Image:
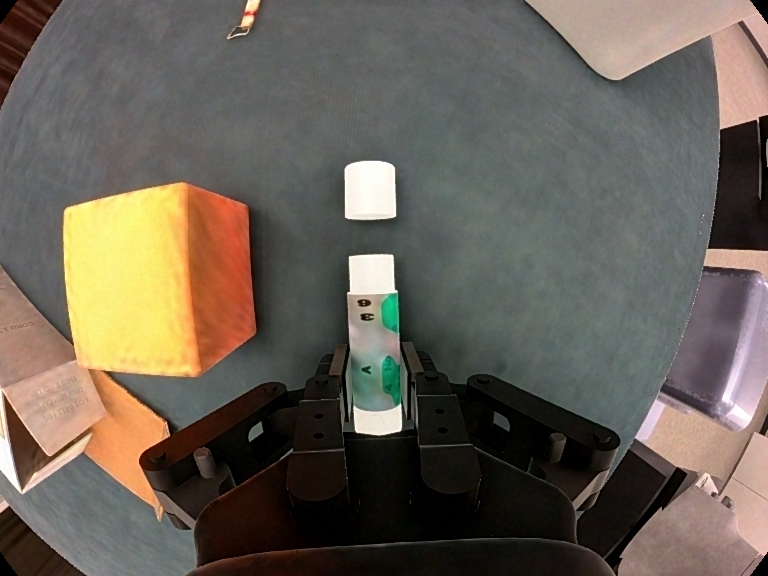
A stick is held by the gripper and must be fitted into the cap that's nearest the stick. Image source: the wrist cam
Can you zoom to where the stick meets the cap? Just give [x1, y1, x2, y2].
[220, 180, 490, 450]
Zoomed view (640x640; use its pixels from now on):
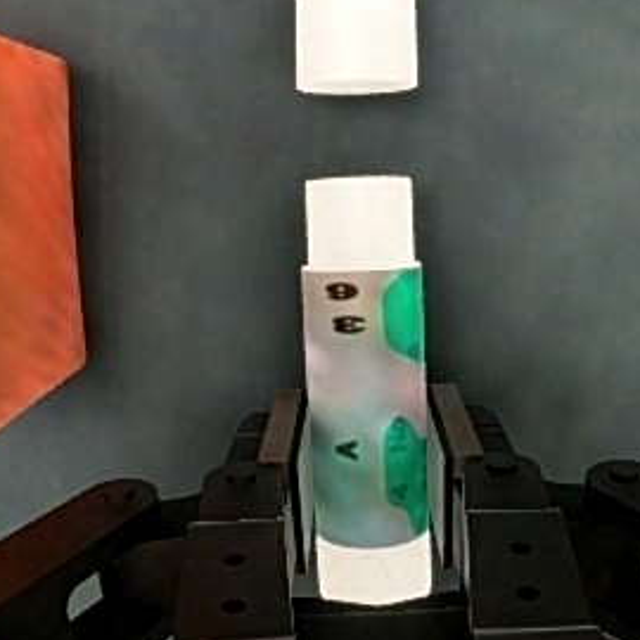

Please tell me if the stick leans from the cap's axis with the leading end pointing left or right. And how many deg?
1 deg left

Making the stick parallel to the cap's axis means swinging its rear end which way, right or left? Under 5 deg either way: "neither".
neither

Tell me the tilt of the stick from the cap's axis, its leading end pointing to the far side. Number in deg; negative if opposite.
4

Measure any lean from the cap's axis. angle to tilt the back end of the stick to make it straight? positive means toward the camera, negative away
-4°

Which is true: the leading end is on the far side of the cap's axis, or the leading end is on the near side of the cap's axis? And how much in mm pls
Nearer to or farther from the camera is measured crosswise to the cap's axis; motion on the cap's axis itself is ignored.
Can't tell exactly from this view: somewhere between 14.0 mm to the near side and 3.0 mm to the far side. A closer look or another angle would help.

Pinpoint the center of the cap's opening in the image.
(357, 87)

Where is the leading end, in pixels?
(358, 180)

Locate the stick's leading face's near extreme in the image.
(358, 176)

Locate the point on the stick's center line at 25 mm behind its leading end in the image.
(363, 309)

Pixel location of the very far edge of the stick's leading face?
(358, 183)

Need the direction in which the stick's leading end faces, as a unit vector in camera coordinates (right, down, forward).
[-0.04, -1.00, -0.04]

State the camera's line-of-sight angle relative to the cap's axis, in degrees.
83

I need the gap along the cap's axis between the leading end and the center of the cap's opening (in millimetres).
18.3

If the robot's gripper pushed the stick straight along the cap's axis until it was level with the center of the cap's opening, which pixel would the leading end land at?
(356, 85)
